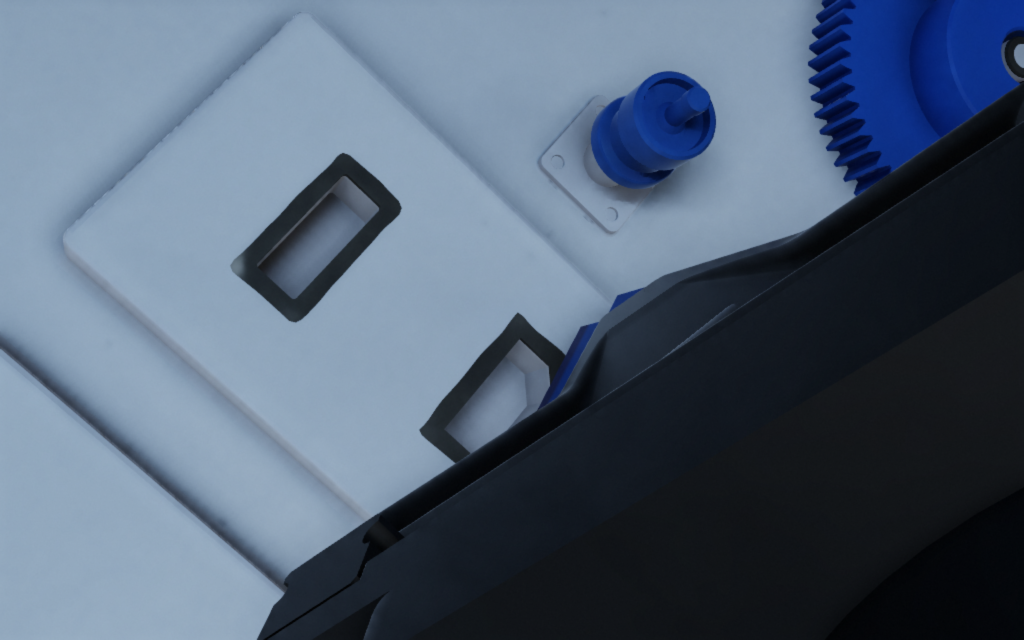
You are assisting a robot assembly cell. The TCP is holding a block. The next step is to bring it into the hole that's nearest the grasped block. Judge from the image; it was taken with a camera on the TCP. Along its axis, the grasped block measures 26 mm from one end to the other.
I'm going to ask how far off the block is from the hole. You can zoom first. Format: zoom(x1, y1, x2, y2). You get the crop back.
zoom(350, 170, 730, 550)
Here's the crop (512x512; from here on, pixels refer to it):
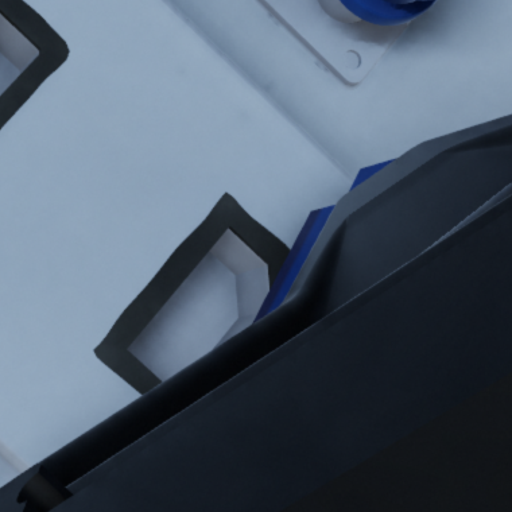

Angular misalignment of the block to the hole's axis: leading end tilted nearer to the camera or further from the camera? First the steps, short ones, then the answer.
If it were straight, the block would be seen about 23° from end-on
It's seen about 35° from end-on
Its back end leans 35 - 23 = 12° further from the camera, so its leading end points nearer to the camera
Answer: Nearer

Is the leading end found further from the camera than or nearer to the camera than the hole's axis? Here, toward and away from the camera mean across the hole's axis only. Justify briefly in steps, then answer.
Leading end at (305, 291), hole at (211, 317)
Gap along the axis ≈ 4.3 mm
Pushed straight in, it lands at (291, 294)
Its miss has a component of 83.2 px further from the camera
Scale that way ≈ 8.33 px/mm
Offset = 83.2 / 8.33 = 10.0 mm
Answer: Further

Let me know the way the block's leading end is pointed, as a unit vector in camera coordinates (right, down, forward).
[-0.52, 0.16, 0.84]

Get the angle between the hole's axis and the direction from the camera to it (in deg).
20 degrees
